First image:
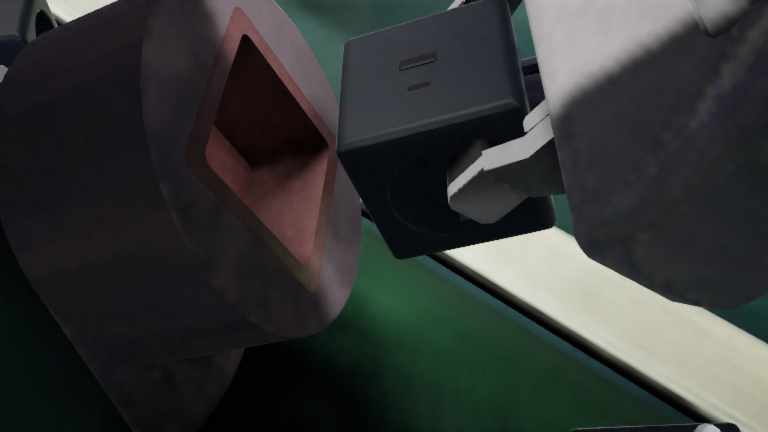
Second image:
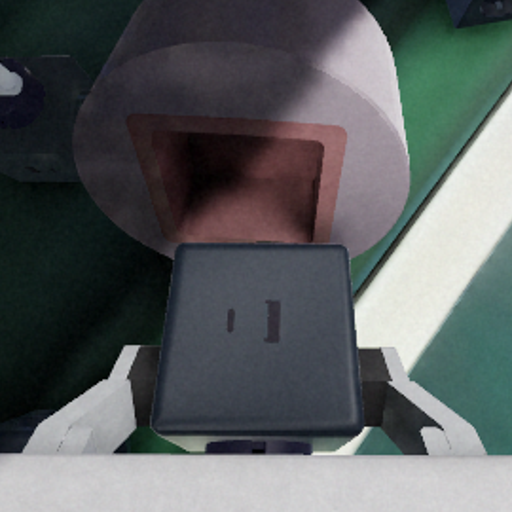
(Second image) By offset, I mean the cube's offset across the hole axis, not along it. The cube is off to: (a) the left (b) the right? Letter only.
b
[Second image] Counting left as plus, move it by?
12.9 mm
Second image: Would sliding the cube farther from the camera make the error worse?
Yes
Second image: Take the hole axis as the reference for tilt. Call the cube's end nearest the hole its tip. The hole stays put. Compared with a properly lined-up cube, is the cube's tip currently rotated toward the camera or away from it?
The tip is rotated 6° toward the camera.
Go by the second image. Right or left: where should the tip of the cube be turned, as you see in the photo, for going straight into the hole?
right
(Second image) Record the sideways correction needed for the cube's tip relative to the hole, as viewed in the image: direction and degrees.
Right, 5°
